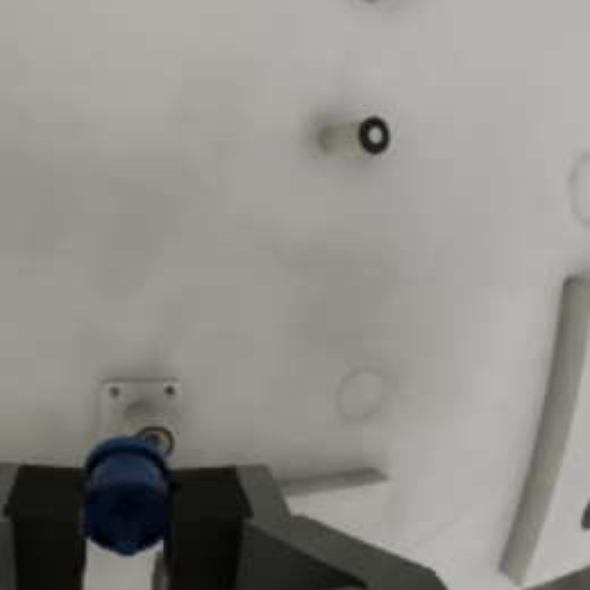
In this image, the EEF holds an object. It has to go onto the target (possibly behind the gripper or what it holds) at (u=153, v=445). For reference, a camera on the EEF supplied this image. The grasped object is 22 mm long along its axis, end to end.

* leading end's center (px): (126, 472)
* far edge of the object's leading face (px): (139, 505)
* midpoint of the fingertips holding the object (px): (126, 501)
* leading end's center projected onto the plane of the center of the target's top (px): (113, 431)
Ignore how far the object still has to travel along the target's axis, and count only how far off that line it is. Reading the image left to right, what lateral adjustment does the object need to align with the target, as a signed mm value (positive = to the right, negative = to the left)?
+6.3 mm
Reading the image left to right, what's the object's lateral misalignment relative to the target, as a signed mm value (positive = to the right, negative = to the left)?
-6.3 mm
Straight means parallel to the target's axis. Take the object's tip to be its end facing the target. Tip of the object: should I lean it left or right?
Left.
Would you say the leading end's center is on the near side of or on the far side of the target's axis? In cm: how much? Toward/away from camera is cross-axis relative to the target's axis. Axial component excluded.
0.62 cm to the near side
